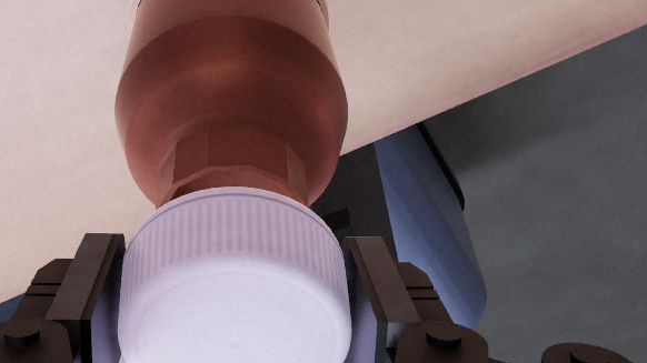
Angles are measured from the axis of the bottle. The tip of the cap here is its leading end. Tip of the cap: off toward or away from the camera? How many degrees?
Away, 2°

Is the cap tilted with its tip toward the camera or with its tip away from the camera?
It's tilted 2° with its tip away from the camera.

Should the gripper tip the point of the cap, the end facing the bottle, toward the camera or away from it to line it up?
Toward the camera

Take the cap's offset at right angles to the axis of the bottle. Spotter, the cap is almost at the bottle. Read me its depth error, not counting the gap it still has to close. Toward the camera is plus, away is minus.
+16.7 mm

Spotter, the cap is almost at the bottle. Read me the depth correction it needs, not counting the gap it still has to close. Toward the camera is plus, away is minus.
-16.7 mm
